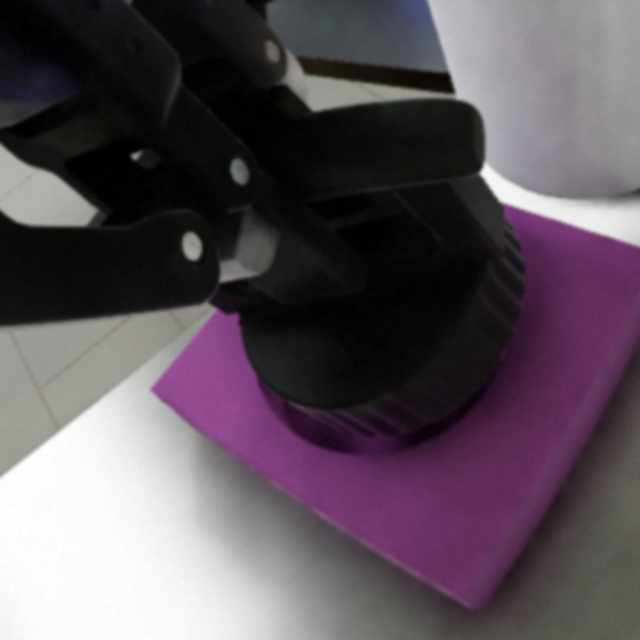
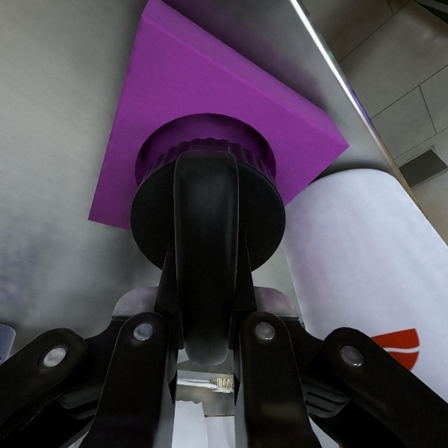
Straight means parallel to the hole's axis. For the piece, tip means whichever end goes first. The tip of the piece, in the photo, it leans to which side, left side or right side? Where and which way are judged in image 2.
right
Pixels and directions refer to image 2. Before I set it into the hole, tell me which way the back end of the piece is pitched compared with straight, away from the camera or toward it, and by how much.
Toward the camera by 15°
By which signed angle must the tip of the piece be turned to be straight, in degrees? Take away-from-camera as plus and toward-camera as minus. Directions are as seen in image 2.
-15°
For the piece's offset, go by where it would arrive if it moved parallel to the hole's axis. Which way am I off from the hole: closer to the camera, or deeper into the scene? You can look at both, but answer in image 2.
Deeper into the scene.
